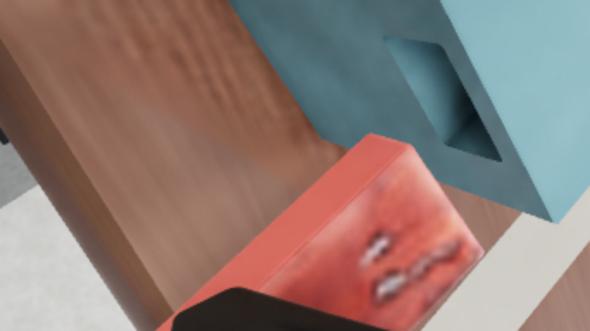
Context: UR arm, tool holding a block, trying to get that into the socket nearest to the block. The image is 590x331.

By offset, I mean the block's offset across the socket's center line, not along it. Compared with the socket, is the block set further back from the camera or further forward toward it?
Further back
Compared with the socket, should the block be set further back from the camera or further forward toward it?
Further forward
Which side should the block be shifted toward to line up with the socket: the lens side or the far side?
the lens side
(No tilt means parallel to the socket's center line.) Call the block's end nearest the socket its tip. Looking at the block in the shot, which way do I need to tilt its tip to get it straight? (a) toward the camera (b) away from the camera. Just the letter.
b
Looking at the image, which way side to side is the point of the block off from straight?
Right
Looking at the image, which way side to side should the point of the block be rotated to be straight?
Left
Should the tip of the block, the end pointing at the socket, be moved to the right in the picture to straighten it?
No
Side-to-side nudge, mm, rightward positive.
-9.6 mm
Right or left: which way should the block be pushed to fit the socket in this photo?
It should be pushed to the left.
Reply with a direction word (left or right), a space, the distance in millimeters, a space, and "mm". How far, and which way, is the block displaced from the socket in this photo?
right 9.6 mm
